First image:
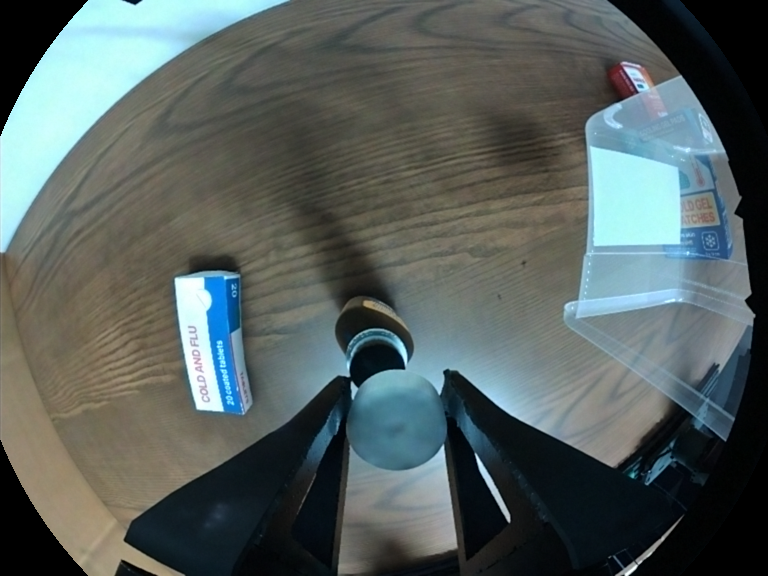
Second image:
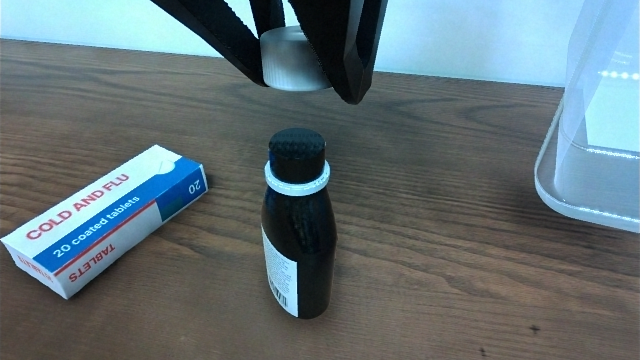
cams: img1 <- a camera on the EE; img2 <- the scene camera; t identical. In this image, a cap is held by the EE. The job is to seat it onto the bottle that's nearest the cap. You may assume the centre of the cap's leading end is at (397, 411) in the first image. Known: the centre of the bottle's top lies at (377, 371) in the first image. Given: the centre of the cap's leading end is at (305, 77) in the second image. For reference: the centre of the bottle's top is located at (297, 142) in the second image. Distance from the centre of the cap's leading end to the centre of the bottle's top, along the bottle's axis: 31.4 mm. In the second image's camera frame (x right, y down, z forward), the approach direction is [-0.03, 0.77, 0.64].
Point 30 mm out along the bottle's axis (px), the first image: (380, 403)
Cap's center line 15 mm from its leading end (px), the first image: (396, 433)
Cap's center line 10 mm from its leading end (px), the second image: (304, 49)
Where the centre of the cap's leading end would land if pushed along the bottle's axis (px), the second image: (305, 148)
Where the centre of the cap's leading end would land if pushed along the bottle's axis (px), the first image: (390, 375)
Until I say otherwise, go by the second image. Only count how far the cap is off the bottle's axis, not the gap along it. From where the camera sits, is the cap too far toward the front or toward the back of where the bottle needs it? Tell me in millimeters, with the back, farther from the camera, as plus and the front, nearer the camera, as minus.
-4.9 mm
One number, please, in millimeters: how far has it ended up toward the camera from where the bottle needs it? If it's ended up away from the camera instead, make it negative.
+4.9 mm
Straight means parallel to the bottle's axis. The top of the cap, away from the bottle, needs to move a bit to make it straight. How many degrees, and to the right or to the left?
3.4° to the right
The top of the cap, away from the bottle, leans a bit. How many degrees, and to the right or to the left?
3.4° to the left
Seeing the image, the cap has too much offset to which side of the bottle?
The right
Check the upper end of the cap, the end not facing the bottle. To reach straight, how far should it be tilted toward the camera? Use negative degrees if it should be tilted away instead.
6.1°
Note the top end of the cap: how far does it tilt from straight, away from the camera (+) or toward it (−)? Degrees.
6.1°
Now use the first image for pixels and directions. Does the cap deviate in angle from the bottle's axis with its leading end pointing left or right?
Right
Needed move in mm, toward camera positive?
3.1 mm
